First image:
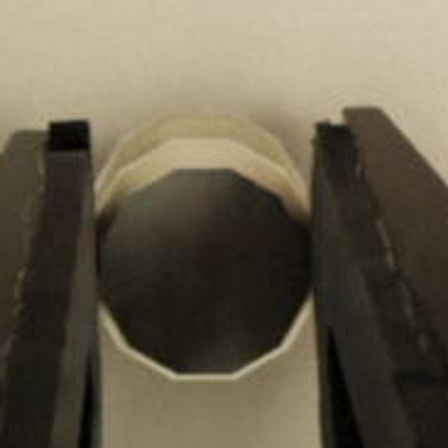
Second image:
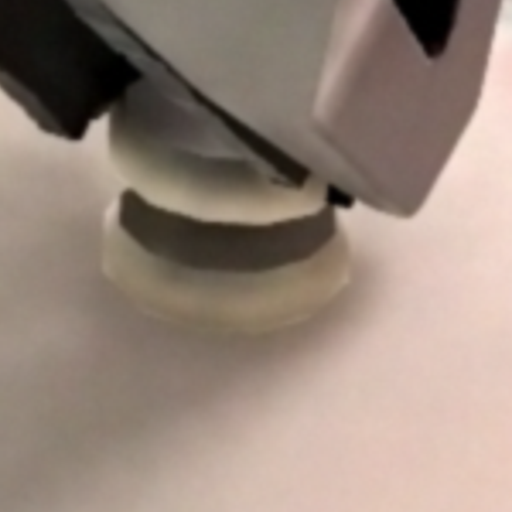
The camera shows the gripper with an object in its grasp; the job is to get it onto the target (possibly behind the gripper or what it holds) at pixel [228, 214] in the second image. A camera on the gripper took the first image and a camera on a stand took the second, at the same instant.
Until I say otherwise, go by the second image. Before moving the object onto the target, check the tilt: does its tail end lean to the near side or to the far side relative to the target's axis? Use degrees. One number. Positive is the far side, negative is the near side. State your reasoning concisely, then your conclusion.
If it were straight, the object would be seen about 59° from end-on
It's seen about 62° from end-on
Its tail end leans 62 - 59 = 3° to the far side, so its leading end points to the near side
=> 3
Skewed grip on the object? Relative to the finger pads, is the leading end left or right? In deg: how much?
Hard to tell from this view: probably between 9 deg left and 33 deg right. I'd look again from closer, or from another side.
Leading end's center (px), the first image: [202, 248]
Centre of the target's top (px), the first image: [201, 232]
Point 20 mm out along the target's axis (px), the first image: [213, 369]
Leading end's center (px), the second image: [231, 170]
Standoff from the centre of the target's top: 3.3 mm
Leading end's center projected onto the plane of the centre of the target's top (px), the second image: [229, 213]
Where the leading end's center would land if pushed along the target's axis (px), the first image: [200, 229]
